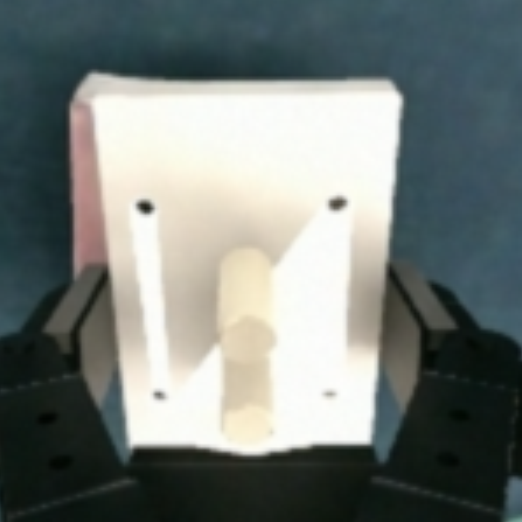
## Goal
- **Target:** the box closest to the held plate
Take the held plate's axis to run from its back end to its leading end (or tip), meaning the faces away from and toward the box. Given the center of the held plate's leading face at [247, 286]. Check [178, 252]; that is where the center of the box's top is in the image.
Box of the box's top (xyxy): [68, 101, 302, 376]
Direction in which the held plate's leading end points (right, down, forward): [0.00, -0.41, 0.91]
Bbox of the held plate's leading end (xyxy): [100, 78, 391, 446]
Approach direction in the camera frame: [0.01, -0.42, 0.91]
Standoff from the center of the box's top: 11 mm
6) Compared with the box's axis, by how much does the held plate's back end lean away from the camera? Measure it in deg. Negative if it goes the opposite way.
-1
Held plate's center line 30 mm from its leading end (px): [249, 372]
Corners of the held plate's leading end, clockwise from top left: [100, 82], [391, 78], [361, 444], [137, 446]
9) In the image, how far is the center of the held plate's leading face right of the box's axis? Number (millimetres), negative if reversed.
+17
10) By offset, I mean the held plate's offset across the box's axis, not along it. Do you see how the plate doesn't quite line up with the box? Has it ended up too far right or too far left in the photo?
It's ended up too far right.
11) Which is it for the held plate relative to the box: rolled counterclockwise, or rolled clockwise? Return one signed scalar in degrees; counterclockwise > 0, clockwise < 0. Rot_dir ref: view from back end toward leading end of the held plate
+6
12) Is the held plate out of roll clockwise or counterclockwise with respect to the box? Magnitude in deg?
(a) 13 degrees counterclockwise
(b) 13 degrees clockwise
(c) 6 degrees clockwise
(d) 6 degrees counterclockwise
d
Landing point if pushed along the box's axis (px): [247, 261]
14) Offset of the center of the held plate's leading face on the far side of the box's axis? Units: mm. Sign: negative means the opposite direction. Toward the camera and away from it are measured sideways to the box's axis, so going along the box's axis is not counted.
+1
